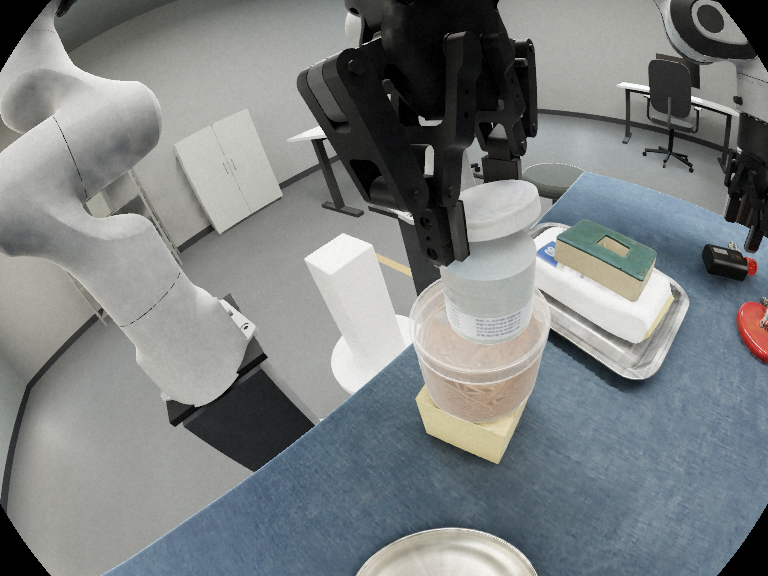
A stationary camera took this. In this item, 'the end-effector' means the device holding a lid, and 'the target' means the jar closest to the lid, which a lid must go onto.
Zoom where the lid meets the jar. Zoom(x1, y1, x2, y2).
zoom(390, 140, 590, 340)
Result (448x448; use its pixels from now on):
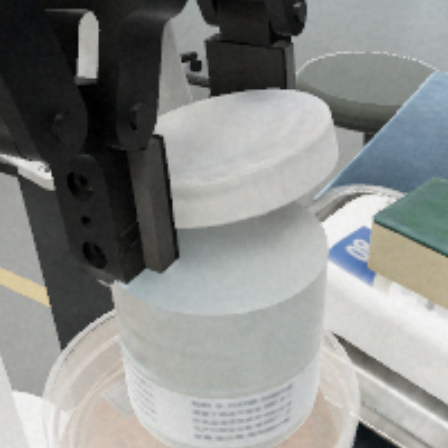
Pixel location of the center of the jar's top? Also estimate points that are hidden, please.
(216, 241)
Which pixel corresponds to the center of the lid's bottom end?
(227, 171)
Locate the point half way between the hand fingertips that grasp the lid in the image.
(201, 207)
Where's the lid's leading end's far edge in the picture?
(225, 133)
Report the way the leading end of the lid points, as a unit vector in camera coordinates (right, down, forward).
[0.39, 0.79, 0.47]
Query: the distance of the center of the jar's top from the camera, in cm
14.7 cm
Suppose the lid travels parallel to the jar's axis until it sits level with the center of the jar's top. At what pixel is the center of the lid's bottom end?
(229, 198)
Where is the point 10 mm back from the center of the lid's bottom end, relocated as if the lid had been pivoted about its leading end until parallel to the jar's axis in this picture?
(224, 131)
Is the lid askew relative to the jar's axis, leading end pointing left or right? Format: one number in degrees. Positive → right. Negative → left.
11
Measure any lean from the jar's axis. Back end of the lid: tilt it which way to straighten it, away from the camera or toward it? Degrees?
Toward the camera, 6°
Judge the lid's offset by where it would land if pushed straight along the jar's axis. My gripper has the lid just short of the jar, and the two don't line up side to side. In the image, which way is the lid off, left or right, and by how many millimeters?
Right, 4 mm
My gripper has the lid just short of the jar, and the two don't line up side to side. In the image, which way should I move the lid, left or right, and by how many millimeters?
Left, 4 mm
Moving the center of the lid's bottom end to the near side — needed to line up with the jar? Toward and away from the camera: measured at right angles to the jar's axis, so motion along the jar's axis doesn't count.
Yes
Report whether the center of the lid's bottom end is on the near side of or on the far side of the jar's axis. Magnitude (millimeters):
Far side, 18 mm
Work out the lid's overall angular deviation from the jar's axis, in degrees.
12°
